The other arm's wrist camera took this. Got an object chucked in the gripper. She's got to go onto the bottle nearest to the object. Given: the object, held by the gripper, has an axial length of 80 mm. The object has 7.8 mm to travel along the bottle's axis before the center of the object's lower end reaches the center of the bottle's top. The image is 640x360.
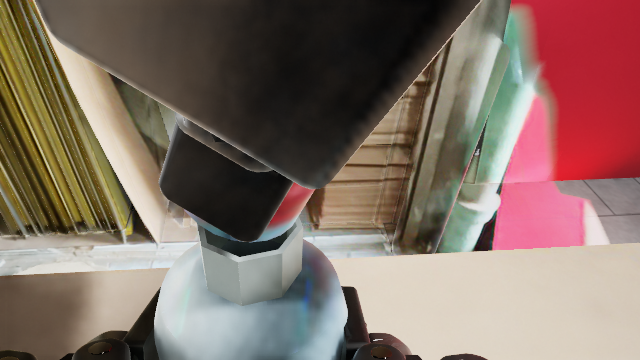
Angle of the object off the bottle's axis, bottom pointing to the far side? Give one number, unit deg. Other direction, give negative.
+11.5
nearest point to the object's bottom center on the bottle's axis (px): (247, 196)
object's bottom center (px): (241, 187)
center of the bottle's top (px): (249, 221)
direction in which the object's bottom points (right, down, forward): [-0.41, 0.64, 0.65]
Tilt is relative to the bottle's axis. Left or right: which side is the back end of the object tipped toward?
Right
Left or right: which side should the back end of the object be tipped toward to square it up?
Left
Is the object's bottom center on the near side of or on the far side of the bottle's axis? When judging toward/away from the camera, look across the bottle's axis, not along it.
far side
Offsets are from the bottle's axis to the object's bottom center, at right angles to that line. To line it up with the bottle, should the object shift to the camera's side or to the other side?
the camera's side
